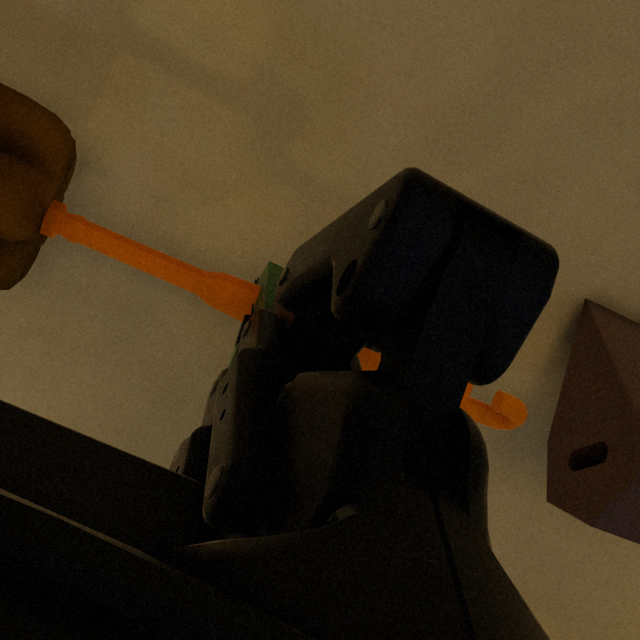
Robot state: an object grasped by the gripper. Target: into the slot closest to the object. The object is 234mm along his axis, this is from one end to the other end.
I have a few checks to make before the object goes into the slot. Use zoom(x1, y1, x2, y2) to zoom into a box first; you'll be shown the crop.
zoom(390, 320, 640, 570)
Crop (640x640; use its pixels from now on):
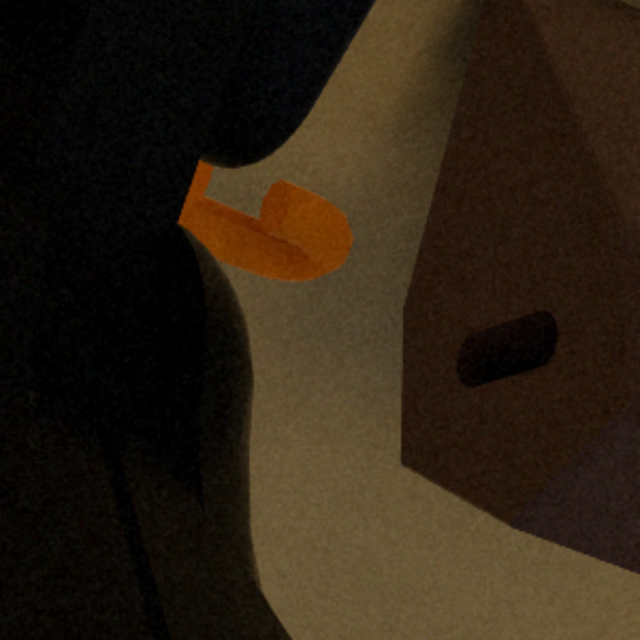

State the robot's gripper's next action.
Shift the object 2.7 mm down in the image and 1.5 mm toward the camera. Then guide it straight in.
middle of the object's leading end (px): (335, 258)
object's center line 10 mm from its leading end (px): (271, 230)
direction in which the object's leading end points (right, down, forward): [0.88, 0.39, 0.27]
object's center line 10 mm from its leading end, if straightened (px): (269, 232)
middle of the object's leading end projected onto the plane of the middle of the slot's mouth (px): (505, 327)
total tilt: 1.7 degrees
